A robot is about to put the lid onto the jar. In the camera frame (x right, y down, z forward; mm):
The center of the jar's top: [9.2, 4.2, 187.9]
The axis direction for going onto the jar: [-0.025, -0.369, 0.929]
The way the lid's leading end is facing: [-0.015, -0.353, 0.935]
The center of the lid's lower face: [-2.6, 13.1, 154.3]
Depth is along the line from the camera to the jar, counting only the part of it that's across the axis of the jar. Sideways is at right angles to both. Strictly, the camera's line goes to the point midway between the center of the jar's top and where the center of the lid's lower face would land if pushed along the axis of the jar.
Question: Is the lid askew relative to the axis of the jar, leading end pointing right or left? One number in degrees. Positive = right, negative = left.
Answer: 0
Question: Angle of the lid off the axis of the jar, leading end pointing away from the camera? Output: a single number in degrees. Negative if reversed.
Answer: 1
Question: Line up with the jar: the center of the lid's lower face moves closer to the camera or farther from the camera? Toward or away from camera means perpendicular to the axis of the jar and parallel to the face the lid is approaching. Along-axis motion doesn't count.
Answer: Farther
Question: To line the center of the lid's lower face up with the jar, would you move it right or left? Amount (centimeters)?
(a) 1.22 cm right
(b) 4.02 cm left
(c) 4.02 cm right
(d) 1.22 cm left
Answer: a
